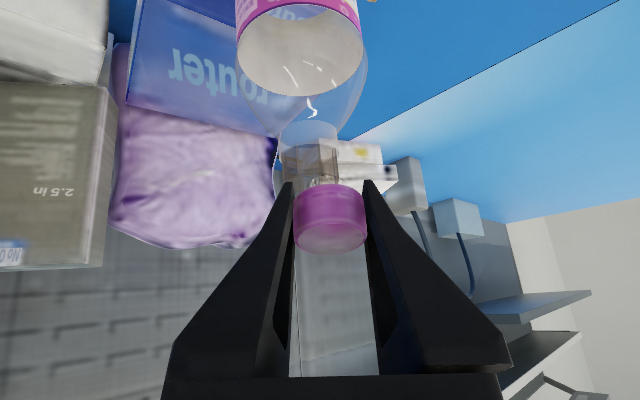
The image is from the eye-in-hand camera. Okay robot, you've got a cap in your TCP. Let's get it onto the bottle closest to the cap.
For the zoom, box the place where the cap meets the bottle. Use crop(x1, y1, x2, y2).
crop(250, 130, 390, 270)
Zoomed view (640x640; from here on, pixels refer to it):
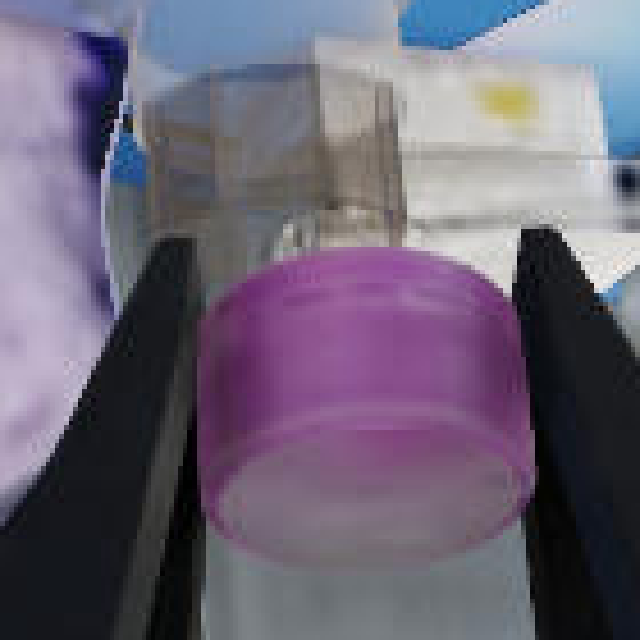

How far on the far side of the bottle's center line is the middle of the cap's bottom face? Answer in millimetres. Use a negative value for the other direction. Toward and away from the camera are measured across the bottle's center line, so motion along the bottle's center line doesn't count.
3.3

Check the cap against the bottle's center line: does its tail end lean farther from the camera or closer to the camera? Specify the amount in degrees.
Closer, 19°

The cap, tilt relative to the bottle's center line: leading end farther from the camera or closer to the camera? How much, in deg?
Farther, 19°
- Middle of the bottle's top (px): (281, 242)
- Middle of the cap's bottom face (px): (357, 343)
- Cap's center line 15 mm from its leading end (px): (367, 485)
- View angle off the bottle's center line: 71°
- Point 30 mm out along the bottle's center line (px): (309, 568)
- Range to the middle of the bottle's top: 13.8 cm
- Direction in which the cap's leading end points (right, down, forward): [-0.05, -0.82, 0.58]
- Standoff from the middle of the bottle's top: 9.4 mm
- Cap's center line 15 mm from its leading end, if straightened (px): (373, 503)
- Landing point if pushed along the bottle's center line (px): (347, 248)
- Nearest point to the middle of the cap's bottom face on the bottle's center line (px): (289, 340)
